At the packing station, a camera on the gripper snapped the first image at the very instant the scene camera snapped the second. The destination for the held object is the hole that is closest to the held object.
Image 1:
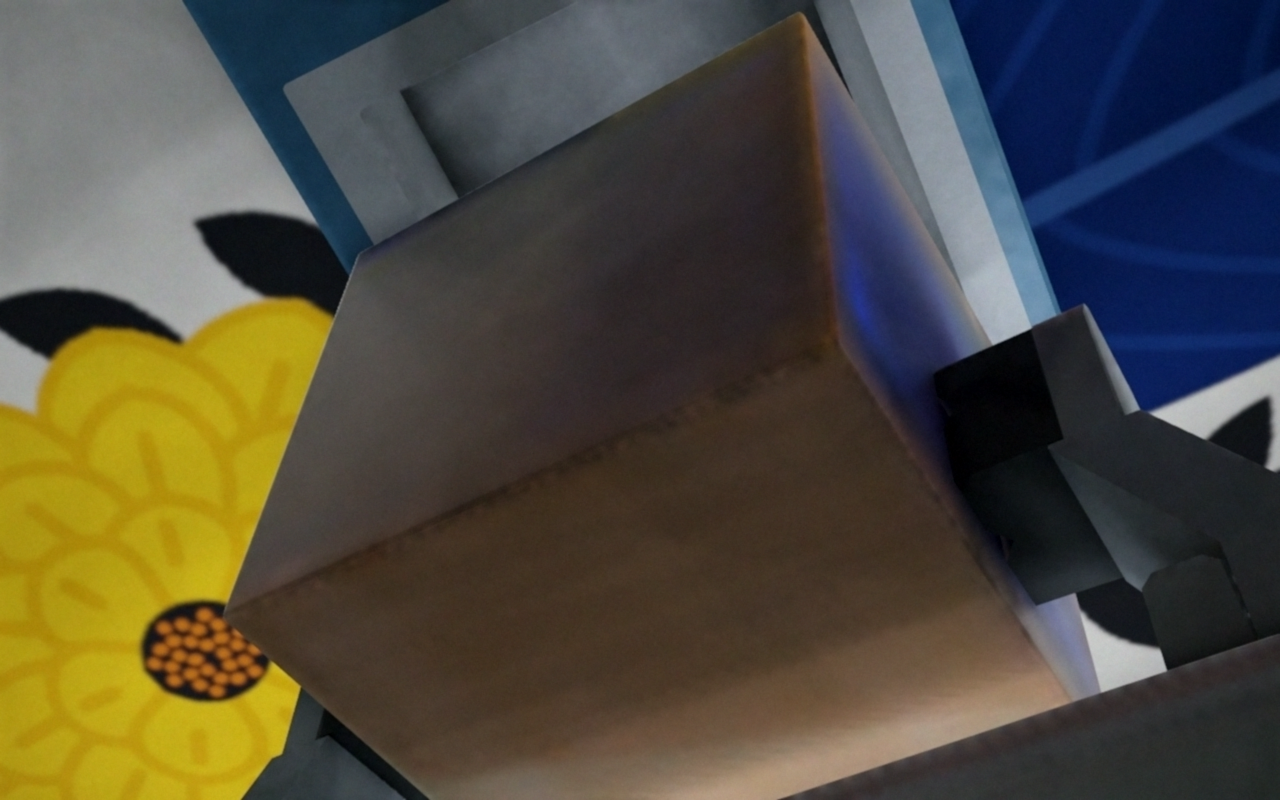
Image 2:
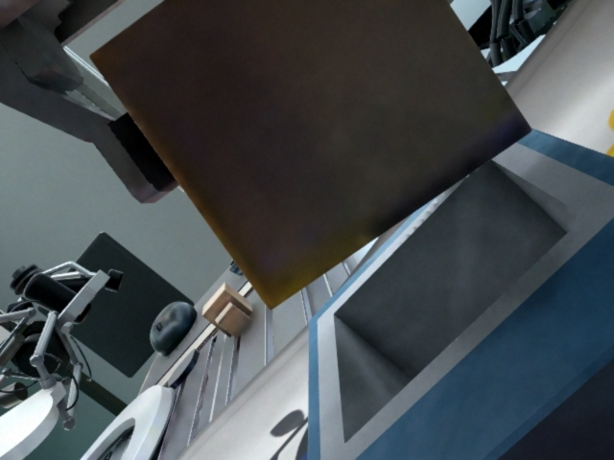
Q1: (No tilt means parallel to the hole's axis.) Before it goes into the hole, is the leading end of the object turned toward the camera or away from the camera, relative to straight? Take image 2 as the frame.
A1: toward

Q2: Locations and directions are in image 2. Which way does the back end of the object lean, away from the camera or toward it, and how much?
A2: Away from the camera, 8 degrees.

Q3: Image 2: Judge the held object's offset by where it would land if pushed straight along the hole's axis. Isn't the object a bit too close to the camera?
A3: No

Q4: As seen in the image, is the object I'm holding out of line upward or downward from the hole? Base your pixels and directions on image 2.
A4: upward

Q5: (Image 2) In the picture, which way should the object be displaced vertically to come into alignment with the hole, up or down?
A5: Down

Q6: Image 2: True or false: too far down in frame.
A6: False

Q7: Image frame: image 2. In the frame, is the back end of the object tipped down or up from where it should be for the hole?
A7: up
